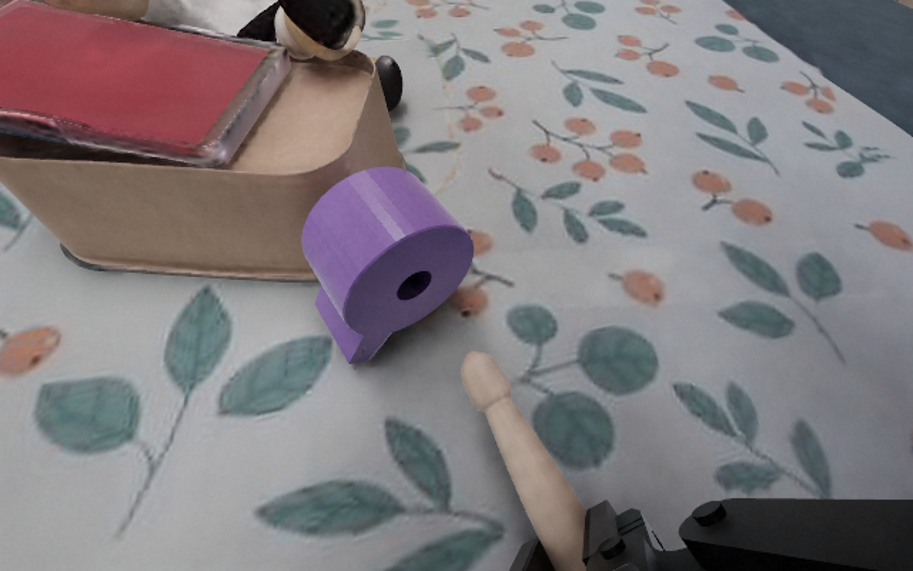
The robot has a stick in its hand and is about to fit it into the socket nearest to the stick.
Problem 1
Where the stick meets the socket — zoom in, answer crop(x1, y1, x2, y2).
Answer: crop(300, 190, 590, 480)
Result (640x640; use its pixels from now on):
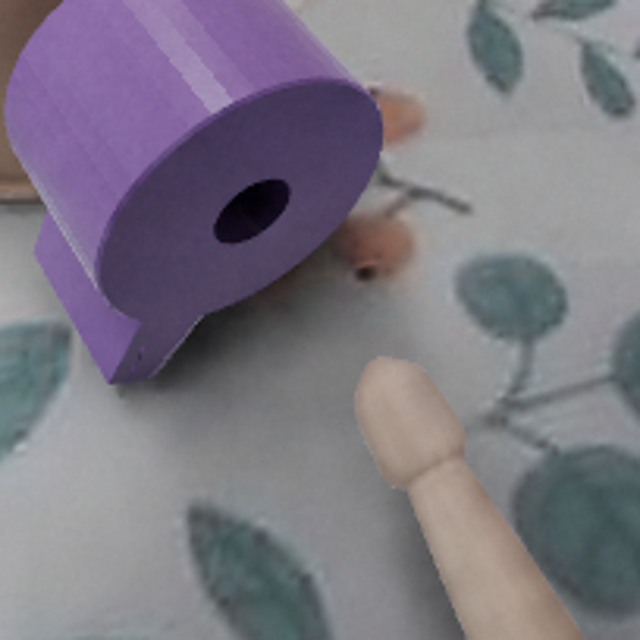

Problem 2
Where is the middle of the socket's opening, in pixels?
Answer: (253, 212)

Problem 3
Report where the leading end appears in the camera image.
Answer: (373, 361)

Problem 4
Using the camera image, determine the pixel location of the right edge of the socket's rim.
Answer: (289, 184)

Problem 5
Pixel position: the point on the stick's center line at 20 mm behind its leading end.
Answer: (439, 480)

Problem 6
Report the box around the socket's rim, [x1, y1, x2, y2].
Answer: [214, 179, 290, 244]

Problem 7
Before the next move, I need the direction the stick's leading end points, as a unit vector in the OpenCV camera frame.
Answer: [-0.46, -0.78, 0.41]

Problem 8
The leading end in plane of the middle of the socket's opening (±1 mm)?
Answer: no

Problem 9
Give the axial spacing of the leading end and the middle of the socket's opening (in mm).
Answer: 31.6 mm

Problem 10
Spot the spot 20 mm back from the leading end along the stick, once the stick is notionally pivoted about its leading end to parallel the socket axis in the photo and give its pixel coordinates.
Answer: (455, 468)

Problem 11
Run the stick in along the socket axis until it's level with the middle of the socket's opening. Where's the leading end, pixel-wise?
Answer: (265, 219)

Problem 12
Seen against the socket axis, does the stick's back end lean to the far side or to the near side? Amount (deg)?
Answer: far side, 1.8 deg

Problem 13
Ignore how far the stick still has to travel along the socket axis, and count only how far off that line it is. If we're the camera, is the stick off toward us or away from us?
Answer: away from us

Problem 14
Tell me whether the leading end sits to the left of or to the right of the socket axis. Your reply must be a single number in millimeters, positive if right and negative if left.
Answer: 0.9

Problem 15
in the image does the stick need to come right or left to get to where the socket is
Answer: left
